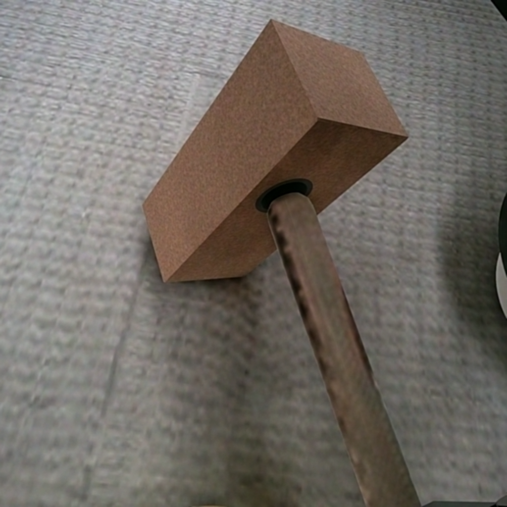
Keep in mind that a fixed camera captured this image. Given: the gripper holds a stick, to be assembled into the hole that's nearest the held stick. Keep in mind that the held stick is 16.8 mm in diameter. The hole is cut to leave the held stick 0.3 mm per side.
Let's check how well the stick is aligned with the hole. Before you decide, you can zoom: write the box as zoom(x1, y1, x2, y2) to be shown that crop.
zoom(180, 110, 430, 360)
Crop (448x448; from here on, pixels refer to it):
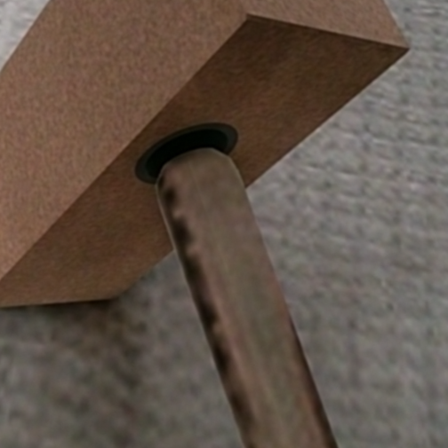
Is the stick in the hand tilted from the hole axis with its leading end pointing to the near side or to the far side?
near side
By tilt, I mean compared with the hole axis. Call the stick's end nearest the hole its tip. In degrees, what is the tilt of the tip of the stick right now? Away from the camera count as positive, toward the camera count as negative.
-8°
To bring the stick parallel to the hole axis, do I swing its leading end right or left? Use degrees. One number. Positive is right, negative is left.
-3
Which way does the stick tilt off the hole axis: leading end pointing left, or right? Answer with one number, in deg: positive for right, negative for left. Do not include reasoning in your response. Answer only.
+3
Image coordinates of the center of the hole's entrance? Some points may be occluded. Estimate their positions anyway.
(186, 155)
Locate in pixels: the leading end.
(189, 160)
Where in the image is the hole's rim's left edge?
(145, 172)
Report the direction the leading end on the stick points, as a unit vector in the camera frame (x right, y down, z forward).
[-0.30, -0.93, 0.23]
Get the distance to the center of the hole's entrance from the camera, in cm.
17.2 cm
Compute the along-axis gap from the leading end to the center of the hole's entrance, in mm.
1.2 mm
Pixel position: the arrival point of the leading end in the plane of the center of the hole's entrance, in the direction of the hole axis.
(187, 155)
